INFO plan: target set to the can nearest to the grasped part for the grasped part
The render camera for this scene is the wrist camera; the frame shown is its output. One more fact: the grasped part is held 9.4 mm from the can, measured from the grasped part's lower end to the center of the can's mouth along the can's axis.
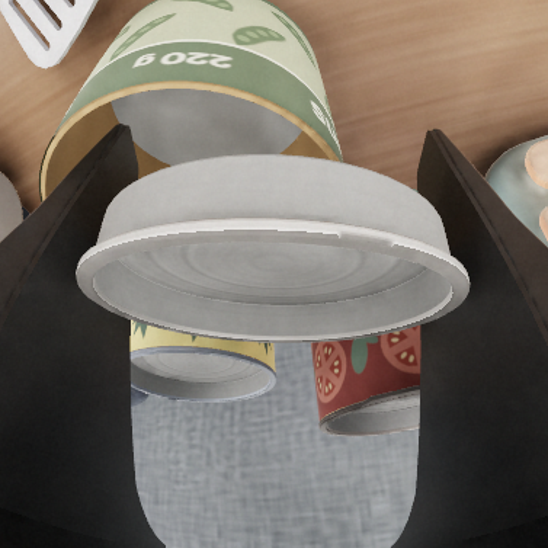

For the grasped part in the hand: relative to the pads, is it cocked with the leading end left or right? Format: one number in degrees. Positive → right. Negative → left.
0
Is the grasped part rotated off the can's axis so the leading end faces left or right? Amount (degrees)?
right, 2 degrees
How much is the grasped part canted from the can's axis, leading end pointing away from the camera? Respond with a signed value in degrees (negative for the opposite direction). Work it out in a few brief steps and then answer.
If it were straight, the grasped part would be seen about 53° from end-on
It's seen about 68° from end-on
Its rear end leans 68 - 53 = 15° away from the camera, so its leading end points towards the camera
Answer: -15
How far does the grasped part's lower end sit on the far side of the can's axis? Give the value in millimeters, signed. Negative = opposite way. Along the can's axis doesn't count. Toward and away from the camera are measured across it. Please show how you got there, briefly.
Leading end at (273, 252), can at (190, 223)
Gap along the axis ≈ 9.4 mm
Pushed straight in, it lands at (271, 212)
Its miss has a component of 15.5 px towards the camera
Scale that way ≈ 3.44 px/mm
Offset = 15.5 / 3.44 = 4.5 mm
Answer: -4.5
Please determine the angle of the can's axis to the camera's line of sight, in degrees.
50 degrees
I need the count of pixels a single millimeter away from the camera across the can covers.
3.3
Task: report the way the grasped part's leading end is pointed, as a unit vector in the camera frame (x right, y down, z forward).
[0.00, -0.90, 0.43]
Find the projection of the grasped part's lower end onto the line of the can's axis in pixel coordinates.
(185, 262)
